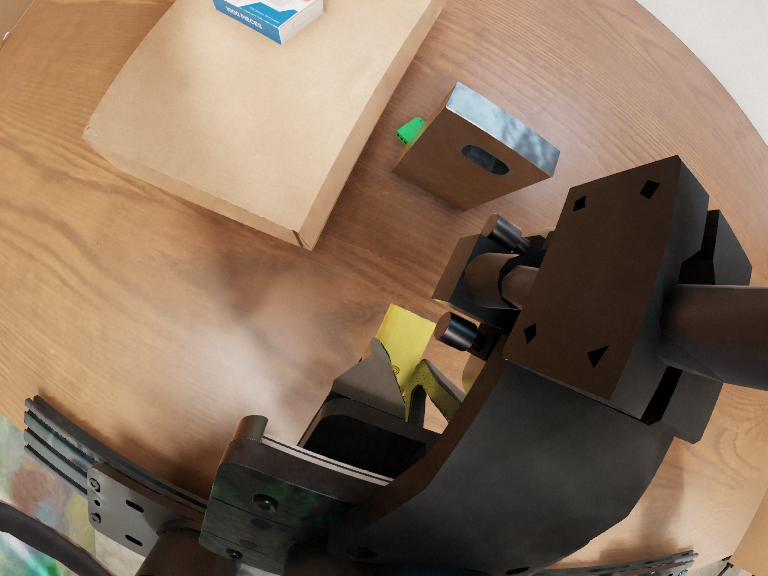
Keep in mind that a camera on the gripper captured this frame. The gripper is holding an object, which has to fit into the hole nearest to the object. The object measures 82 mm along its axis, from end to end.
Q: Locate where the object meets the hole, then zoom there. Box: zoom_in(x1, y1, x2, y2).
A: zoom_in(290, 120, 580, 410)
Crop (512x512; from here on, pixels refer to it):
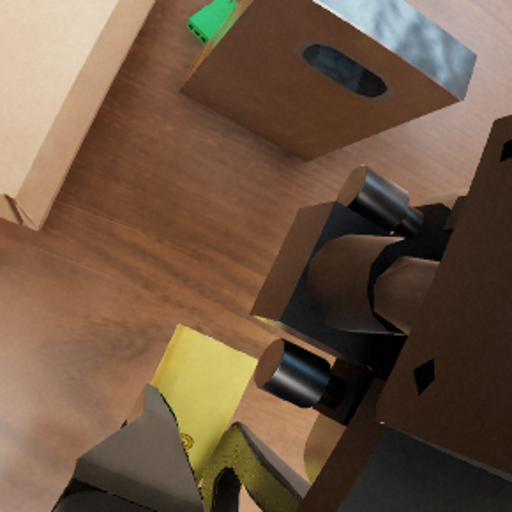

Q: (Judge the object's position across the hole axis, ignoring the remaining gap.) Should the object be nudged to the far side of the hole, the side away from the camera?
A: No

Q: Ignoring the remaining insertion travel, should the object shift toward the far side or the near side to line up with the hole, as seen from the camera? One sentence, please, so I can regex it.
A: It should shift toward the near side.

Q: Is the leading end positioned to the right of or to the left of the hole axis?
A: left

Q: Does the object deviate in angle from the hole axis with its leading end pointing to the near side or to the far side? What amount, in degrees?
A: near side, 1°

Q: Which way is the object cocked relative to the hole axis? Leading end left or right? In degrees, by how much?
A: 0°

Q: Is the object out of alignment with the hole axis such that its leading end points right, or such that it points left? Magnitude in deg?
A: 0°
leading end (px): (218,342)
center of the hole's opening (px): (345,71)
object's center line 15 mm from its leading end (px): (195,391)
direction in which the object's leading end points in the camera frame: [0.42, -0.90, 0.05]
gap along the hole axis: 86 mm
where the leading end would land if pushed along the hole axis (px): (332,79)
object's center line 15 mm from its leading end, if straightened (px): (195,391)
